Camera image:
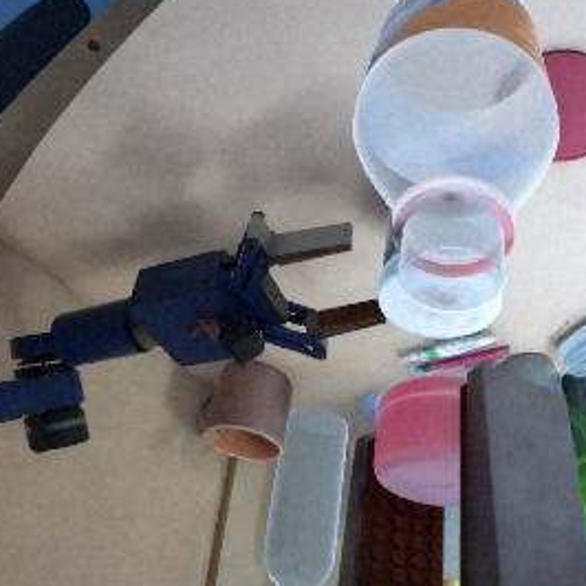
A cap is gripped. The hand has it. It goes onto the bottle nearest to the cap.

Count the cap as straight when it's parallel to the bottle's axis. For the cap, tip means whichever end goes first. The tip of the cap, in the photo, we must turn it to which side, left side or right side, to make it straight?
left
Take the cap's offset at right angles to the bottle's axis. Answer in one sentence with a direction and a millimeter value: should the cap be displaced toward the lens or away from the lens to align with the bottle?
It should be displaced 4.4 mm toward the lens.
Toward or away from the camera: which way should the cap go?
Toward the camera
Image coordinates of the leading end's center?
[453, 412]
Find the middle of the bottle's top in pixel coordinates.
[452, 281]
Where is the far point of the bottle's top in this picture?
[451, 313]
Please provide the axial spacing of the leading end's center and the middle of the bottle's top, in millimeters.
33.2 mm
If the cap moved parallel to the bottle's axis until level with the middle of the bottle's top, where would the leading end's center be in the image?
[455, 292]
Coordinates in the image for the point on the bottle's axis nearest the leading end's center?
[449, 403]
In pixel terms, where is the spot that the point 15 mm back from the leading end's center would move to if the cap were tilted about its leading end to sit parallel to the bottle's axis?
[452, 477]
